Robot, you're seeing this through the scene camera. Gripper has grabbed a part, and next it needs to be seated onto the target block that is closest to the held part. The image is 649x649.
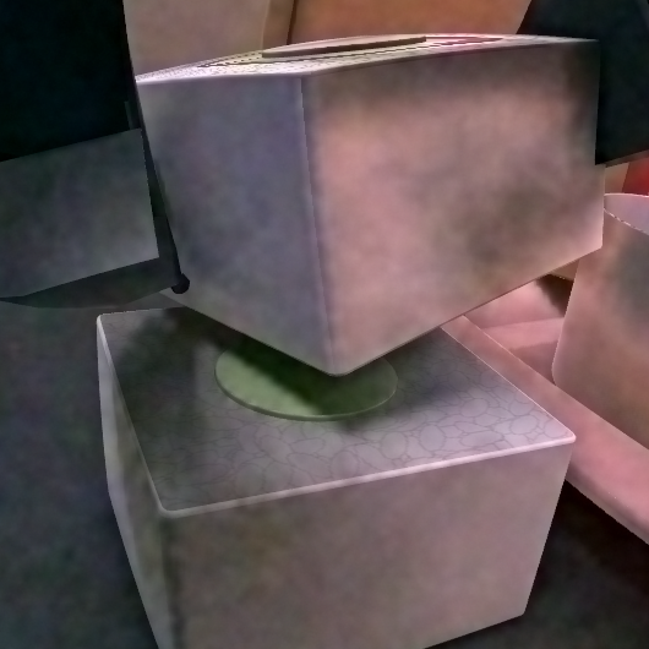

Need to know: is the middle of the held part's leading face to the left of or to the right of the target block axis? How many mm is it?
3.6 mm right

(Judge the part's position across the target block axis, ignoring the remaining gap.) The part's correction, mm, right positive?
-3.6 mm
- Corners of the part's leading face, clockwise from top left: (136, 287), (375, 199), (605, 253), (338, 388)

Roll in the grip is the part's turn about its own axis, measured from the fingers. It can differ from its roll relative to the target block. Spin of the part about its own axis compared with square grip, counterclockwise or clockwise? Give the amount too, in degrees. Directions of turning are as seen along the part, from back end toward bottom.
16° counterclockwise

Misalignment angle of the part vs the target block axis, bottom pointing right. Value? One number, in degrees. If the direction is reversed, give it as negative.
13

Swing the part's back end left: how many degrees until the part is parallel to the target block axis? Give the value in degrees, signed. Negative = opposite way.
-13
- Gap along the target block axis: 6.5 mm
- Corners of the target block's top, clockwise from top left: (93, 308), (399, 287), (585, 432), (158, 511)
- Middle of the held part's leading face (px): (361, 264)
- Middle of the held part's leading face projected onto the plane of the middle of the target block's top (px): (353, 320)
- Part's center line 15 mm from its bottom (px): (349, 127)

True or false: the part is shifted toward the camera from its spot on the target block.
False

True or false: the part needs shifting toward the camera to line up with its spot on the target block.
True

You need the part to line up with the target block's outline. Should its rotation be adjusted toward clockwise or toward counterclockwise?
It should be adjusted toward clockwise.

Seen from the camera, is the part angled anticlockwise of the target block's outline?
Yes
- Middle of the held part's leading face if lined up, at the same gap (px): (320, 299)

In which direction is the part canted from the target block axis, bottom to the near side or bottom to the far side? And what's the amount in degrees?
3° to the far side

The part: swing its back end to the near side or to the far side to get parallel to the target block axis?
Far side
